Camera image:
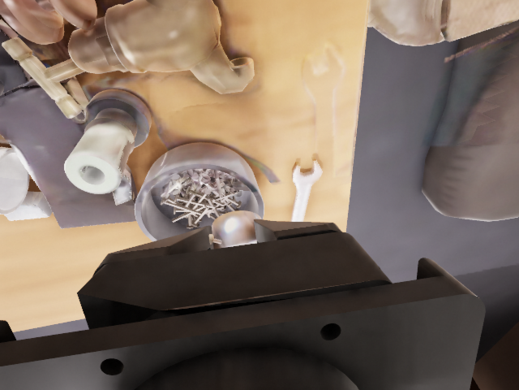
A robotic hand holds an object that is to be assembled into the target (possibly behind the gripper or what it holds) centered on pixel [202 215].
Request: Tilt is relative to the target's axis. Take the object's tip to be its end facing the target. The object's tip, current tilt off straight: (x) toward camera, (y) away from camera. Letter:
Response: x
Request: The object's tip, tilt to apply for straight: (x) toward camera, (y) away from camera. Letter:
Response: y
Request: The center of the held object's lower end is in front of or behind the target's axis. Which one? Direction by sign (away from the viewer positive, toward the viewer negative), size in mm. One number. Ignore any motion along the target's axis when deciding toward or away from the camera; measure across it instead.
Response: -4.8
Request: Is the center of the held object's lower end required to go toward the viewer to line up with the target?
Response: No
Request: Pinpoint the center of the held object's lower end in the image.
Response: [237, 224]
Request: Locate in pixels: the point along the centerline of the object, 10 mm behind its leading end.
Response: [238, 240]
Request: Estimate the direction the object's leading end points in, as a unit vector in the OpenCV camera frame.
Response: [-0.13, -0.79, 0.59]
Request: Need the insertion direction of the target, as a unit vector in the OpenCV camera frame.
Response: [-0.13, -0.65, 0.75]
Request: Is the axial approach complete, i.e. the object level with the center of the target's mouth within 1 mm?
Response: No
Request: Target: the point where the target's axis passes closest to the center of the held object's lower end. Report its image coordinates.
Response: [201, 232]
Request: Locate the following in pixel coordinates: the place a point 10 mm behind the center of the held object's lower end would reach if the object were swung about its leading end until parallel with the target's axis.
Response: [238, 238]
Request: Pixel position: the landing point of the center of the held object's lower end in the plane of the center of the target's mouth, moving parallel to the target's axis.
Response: [235, 208]
